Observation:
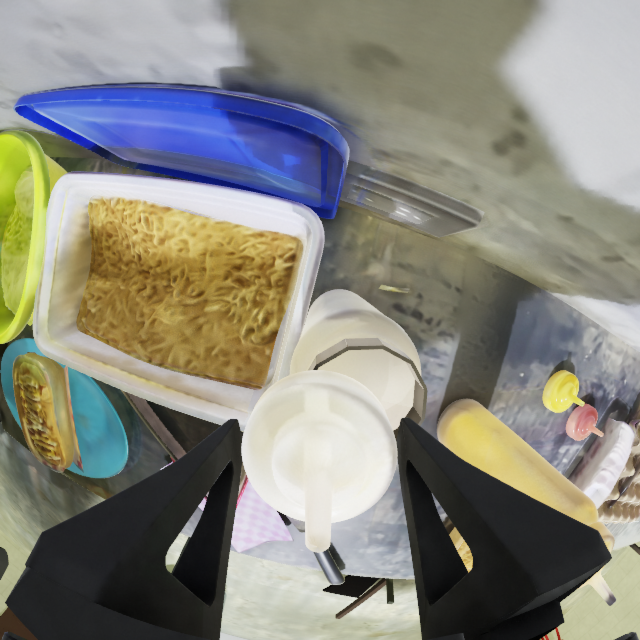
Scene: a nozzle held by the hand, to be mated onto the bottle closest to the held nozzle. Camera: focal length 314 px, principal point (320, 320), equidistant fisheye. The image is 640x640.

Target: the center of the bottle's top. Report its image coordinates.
(364, 408)
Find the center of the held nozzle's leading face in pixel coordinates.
(319, 441)
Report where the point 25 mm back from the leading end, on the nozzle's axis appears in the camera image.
(318, 478)
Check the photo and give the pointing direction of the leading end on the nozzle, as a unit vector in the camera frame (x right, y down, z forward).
[0.01, -0.10, 0.99]
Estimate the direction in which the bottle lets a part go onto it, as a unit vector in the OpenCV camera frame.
[0.01, -0.15, 0.99]
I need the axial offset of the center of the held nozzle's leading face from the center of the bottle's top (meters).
0.0047
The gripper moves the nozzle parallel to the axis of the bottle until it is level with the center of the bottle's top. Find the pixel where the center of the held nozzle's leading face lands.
(319, 435)
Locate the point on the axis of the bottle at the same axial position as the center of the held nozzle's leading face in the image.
(366, 413)
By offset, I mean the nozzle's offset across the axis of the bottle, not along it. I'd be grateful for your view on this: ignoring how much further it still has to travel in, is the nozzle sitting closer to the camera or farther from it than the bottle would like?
farther
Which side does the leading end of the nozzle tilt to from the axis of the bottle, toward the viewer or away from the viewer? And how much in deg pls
3° away
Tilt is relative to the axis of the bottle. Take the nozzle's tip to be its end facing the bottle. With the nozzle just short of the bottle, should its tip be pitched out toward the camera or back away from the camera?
Out toward the camera
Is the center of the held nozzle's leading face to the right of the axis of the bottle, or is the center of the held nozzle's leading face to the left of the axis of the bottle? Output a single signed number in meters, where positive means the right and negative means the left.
-0.0183
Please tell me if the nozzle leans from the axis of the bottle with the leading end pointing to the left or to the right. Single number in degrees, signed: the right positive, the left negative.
0
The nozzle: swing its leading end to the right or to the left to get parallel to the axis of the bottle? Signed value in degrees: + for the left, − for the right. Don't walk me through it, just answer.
0
